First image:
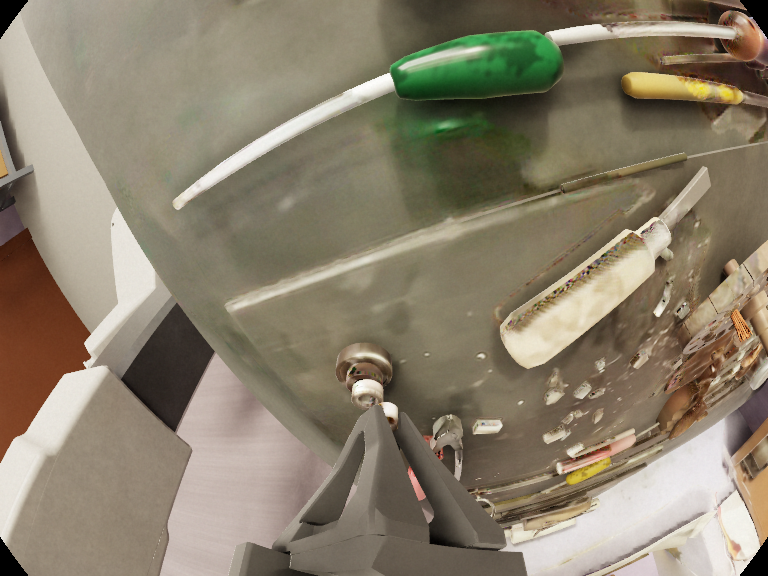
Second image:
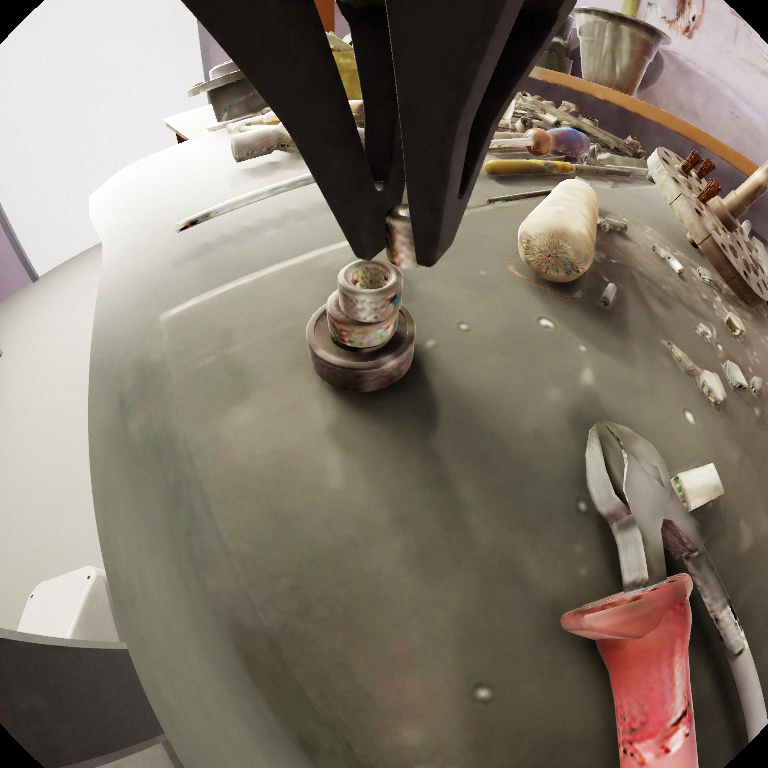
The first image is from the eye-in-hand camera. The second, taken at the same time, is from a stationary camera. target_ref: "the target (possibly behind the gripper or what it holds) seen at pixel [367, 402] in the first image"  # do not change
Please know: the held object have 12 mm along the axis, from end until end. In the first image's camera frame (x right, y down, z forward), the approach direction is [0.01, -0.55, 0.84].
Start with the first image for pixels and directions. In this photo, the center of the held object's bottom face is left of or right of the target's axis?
Right
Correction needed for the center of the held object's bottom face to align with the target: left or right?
Left
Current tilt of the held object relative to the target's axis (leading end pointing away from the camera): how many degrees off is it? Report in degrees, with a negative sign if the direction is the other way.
3
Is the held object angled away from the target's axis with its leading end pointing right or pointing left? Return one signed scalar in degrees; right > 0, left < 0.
3
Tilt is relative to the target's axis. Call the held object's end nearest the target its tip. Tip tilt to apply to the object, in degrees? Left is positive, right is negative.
+3°
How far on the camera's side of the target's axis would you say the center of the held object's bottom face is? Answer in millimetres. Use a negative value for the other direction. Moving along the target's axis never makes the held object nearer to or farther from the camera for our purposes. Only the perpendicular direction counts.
0.6
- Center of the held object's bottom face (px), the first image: [386, 408]
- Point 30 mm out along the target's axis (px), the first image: [364, 455]
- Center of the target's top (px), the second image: [370, 274]
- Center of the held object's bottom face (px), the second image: [409, 257]
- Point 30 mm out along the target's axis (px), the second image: [369, 153]
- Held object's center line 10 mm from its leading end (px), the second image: [409, 220]
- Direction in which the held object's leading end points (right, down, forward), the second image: [0.04, 0.63, 0.78]
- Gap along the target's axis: 3.7 mm
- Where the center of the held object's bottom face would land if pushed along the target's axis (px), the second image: [408, 270]
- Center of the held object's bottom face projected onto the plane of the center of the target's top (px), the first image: [386, 402]
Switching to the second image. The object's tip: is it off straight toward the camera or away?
Toward, by 2°.
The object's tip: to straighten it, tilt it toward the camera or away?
Away, by 2°.
